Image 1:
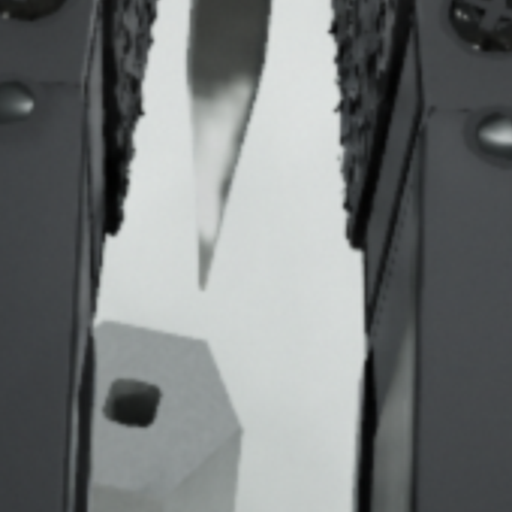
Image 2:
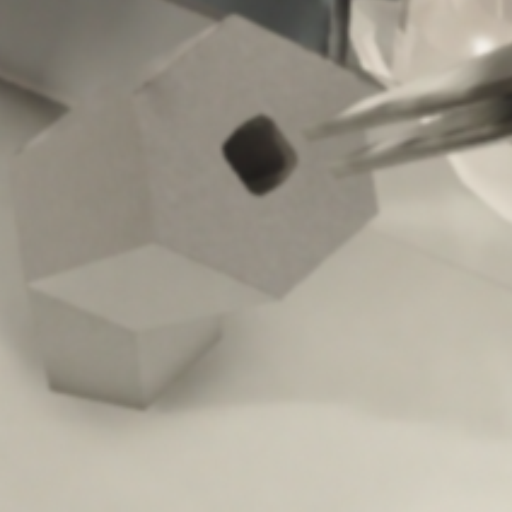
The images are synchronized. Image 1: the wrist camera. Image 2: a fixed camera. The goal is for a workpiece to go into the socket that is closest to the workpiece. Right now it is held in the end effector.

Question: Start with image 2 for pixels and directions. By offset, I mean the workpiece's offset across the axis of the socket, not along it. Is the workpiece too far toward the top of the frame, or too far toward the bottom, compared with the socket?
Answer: Too far toward the bottom

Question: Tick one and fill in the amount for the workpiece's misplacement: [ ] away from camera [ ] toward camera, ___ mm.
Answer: Toward camera, 10.2 mm

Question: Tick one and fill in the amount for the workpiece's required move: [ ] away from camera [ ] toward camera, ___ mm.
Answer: Away from camera, 10.2 mm
